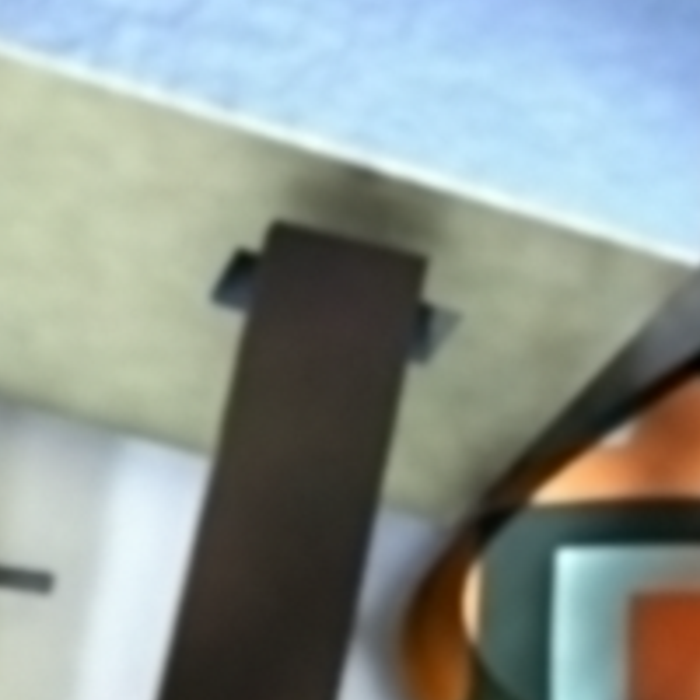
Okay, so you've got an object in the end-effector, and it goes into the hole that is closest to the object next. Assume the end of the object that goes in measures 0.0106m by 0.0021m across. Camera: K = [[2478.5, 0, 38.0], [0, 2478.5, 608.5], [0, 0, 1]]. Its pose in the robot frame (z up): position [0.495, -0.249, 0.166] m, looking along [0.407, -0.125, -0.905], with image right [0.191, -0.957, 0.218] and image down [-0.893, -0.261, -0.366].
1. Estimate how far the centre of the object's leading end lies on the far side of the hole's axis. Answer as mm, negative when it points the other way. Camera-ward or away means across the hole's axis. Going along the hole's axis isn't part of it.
-10.0
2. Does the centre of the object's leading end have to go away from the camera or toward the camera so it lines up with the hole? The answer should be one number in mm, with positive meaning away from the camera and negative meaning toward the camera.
+10.0
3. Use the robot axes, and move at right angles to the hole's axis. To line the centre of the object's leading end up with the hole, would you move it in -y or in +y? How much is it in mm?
2.2 mm -y
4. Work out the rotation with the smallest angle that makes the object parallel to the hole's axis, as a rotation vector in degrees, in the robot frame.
[0, 6, 1]
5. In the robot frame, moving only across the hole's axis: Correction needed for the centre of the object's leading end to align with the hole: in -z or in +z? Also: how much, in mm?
9.7 mm -z
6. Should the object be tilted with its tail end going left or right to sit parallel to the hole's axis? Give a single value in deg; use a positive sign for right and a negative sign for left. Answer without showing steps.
+2.2
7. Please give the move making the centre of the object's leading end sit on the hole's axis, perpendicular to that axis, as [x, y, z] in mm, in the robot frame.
[0.0, -2.2, -9.7]
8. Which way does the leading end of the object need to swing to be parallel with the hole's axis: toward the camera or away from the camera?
away
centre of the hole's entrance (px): (333, 307)
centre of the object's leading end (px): (347, 240)
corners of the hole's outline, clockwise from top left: (237, 246), (465, 314), (424, 366), (205, 301)
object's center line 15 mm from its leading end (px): (302, 453)
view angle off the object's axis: 62.6 deg
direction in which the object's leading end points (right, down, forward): [0.22, -0.93, 0.30]
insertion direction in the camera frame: [0.19, -0.89, 0.41]
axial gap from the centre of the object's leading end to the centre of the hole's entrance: 1.1 mm
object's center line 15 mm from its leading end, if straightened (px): (313, 443)
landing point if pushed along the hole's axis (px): (350, 226)
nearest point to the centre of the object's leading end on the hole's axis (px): (331, 321)
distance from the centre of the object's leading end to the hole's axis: 10.0 mm
